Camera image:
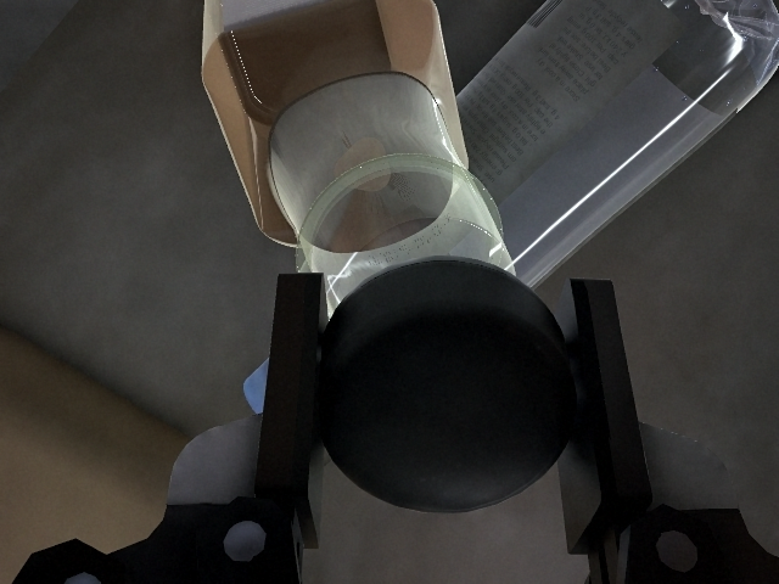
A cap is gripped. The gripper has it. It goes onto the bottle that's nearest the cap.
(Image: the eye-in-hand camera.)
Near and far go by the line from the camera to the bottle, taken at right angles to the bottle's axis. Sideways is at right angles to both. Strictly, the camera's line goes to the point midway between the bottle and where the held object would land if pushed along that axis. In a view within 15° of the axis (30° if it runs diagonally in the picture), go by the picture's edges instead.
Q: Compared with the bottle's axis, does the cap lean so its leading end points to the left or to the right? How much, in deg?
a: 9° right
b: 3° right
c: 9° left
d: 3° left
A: a
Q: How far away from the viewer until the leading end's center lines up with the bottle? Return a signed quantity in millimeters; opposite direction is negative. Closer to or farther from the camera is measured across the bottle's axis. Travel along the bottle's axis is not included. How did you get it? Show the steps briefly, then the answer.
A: Leading end at [440, 362], bottle at [428, 303]
Gap along the axis ≈ 5.3 mm
Pushed straight on, it lands at [432, 344]
Its miss has a component of 39.3 px away from the viewer
Scale that way ≈ 4.84 px/mm
Offset = 39.3 / 4.84 = 8.1 mm
Answer: -8.1
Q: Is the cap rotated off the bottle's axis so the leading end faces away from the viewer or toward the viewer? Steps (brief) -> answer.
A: Leading end at [440, 362]
10 mm back along its center line: [443, 398]
If it were straight, that would be at [456, 400]
The difference has a component of 6.2 px toward the viewer
At about 4.95 px/mm, that's 6.2 / 4.95 = 1.3 mm
Its rear end leans asin(1.3 / 10) = 7° that way, so its leading end points away from the viewer
Answer: Away
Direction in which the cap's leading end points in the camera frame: [0.00, -0.46, 0.89]
